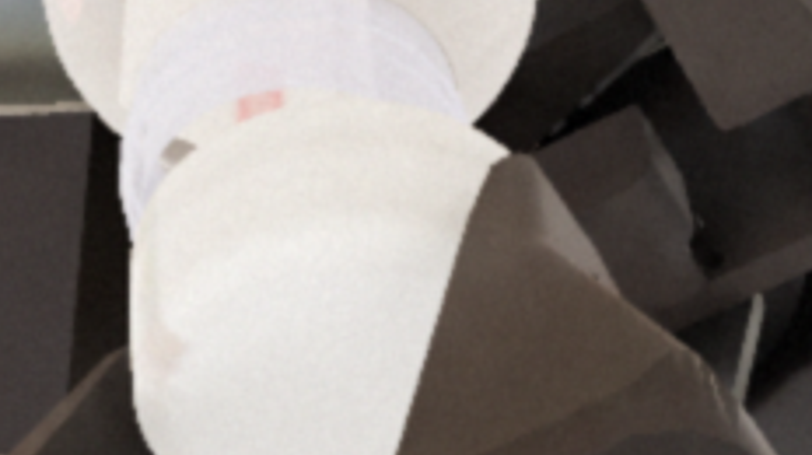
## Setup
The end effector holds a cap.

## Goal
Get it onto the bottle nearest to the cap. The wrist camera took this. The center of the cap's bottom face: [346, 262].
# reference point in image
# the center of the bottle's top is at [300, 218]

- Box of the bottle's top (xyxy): [130, 80, 471, 341]
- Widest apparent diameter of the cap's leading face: 426 px
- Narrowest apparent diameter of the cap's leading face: 319 px
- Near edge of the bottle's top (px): [291, 78]
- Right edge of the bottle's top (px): [472, 208]
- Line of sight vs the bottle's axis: 40°
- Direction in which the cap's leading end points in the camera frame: [-0.06, -0.62, 0.78]
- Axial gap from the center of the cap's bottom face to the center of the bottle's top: 7 mm
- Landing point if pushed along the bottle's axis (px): [343, 215]
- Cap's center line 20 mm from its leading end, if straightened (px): [356, 408]
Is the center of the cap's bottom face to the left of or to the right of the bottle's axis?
Right
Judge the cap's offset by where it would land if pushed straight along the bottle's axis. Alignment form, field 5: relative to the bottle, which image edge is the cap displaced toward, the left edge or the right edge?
Right edge
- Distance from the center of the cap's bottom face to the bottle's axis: 4 mm
